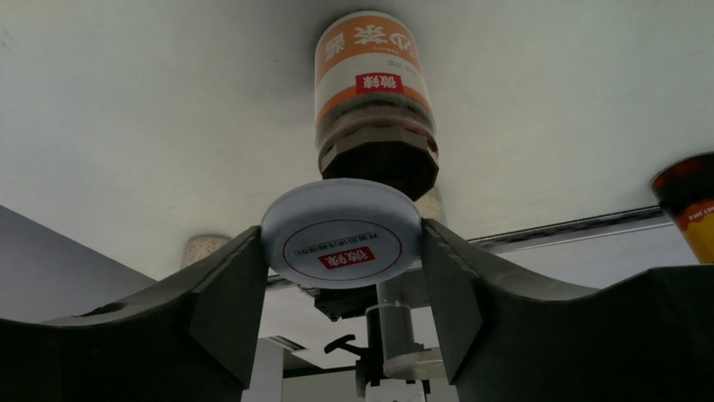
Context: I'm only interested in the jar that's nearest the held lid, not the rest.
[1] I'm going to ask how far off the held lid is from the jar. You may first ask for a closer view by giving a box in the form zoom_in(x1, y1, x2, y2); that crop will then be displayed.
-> zoom_in(140, 10, 520, 390)
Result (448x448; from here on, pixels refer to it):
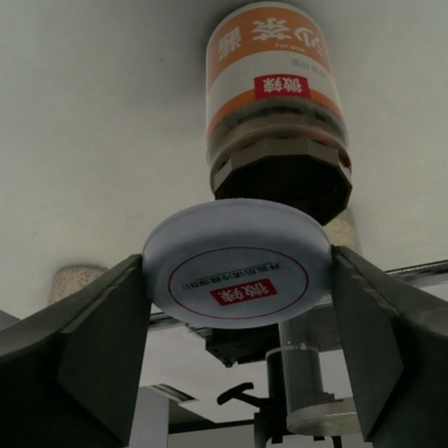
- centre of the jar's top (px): (282, 201)
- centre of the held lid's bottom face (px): (237, 259)
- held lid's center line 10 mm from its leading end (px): (238, 285)
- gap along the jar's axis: 32.9 mm
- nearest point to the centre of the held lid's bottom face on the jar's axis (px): (290, 273)
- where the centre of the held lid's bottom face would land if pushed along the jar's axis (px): (234, 183)
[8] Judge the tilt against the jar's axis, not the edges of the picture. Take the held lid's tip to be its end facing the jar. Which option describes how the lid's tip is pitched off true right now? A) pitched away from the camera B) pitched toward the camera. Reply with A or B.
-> A
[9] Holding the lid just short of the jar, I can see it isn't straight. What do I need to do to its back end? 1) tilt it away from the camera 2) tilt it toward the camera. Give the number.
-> 1
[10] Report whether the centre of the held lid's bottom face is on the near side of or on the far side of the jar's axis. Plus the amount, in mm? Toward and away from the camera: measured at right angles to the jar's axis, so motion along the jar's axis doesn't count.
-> 13.6 mm to the near side
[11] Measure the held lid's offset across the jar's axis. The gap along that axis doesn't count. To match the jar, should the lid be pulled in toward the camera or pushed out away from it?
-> Pushed out
